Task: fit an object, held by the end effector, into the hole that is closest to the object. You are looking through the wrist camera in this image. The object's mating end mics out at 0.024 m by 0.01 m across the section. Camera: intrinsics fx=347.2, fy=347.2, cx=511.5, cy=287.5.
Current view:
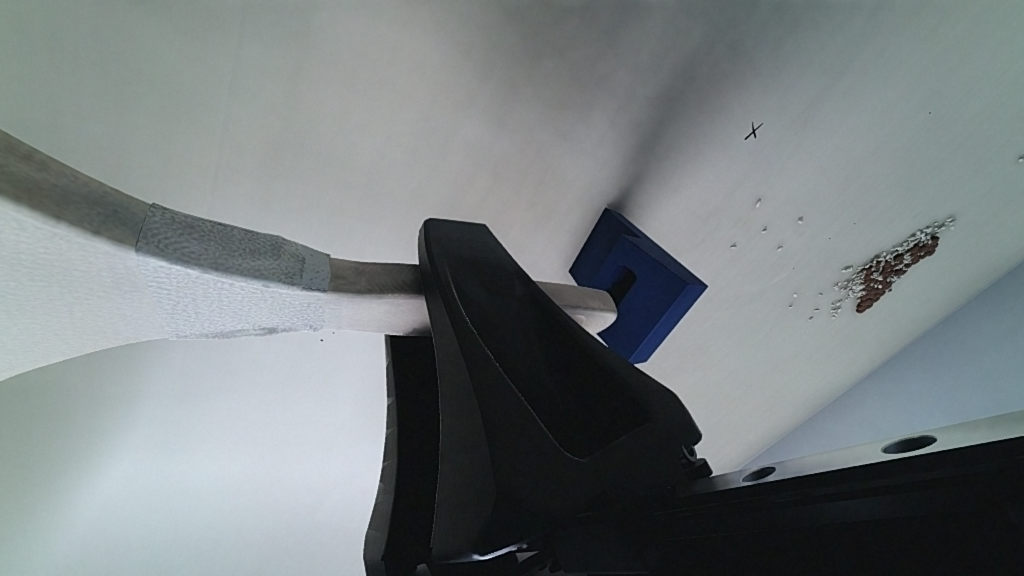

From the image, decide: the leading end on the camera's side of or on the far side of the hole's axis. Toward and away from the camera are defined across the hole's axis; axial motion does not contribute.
camera's side
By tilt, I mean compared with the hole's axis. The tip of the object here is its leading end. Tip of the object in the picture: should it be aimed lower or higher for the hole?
higher
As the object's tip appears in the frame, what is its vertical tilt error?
Tip tilted down
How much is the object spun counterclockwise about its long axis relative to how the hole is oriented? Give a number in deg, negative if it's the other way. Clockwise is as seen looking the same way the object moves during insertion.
-20
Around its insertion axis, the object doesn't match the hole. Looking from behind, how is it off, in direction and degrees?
Clockwise by 20°
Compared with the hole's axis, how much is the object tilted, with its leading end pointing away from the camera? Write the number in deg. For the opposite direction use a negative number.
-3
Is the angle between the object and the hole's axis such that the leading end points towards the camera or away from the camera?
towards
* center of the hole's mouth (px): [613, 292]
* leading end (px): [603, 317]
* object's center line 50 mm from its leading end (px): [500, 308]
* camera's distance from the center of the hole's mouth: 15.8 cm
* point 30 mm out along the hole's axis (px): [566, 290]
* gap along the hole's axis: 12.7 mm
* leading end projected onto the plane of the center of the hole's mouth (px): [621, 316]
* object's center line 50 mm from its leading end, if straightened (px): [505, 321]
